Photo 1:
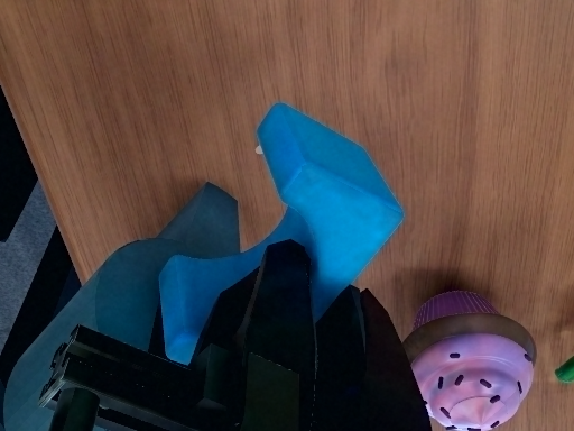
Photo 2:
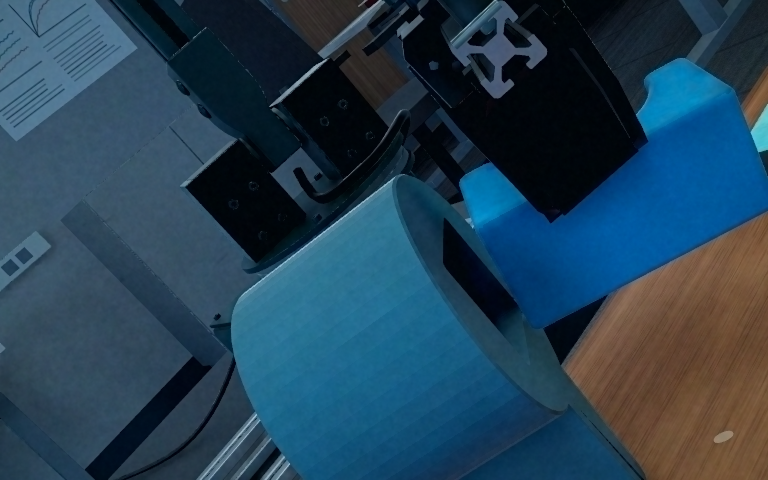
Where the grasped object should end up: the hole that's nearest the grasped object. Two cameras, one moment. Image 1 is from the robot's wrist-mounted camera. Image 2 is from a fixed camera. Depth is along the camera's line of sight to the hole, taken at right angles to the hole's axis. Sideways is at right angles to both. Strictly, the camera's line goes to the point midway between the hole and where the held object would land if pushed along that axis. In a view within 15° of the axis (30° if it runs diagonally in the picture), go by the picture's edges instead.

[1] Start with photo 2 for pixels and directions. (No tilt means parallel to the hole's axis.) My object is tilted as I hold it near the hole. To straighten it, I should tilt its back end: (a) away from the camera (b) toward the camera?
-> b
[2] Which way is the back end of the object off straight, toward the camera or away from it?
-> Away from the camera, by 7°.
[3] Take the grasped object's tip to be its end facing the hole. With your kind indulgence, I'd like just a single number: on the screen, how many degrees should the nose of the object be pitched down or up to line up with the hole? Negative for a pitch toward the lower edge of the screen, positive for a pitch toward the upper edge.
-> -8°
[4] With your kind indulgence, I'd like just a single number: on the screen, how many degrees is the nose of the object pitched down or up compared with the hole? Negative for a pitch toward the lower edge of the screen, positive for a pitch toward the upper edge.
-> +8°
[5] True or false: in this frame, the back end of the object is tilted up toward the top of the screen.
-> False
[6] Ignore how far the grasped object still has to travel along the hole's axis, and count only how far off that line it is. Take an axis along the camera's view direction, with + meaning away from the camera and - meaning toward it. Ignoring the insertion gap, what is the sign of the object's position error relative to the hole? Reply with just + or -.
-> +
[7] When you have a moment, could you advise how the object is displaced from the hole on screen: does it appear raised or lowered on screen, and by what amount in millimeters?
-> Raised, 5.3 mm
